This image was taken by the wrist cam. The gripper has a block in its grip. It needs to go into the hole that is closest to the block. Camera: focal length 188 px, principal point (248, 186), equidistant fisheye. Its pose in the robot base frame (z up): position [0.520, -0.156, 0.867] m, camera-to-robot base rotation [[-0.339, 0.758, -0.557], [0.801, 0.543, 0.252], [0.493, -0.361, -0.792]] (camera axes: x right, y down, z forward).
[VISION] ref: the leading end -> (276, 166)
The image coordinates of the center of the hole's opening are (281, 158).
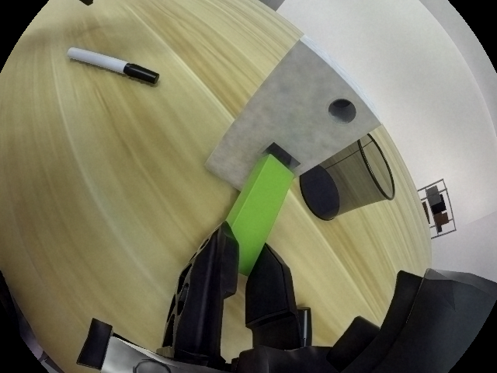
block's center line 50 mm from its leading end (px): (244, 231)
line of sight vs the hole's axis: 45 degrees
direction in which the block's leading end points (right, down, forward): [0.43, -0.81, 0.40]
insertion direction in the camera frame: [0.34, -0.76, 0.56]
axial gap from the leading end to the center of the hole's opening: 4 mm
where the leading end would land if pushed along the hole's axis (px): (278, 162)
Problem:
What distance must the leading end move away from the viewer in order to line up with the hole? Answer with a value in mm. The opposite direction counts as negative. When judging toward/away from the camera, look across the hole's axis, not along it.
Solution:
-5
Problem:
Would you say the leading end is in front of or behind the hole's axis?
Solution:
behind
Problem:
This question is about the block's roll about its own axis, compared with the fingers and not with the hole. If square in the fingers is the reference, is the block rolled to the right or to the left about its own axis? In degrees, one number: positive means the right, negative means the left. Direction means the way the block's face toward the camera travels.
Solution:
2
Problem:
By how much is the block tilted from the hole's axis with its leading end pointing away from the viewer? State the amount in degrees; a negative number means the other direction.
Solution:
-9
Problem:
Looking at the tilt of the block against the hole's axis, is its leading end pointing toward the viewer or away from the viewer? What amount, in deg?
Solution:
toward, 9 degrees
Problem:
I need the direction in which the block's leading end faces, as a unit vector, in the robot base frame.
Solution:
[-0.98, 0.01, 0.19]
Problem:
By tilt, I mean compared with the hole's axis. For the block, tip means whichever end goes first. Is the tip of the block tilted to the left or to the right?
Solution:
The tip is tilted to the right.
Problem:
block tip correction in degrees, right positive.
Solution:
-5
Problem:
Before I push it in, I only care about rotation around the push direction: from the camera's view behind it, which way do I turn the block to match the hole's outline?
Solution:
Counterclockwise
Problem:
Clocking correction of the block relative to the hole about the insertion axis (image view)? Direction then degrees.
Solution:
CCW 6 deg
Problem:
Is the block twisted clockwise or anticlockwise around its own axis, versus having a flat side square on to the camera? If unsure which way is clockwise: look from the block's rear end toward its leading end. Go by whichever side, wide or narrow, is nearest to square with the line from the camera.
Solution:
clockwise
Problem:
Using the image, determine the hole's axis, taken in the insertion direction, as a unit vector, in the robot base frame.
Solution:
[-1.00, 0.00, 0.00]
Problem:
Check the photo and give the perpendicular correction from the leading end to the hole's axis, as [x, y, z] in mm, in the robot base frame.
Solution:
[0.0, -1.2, 4.6]
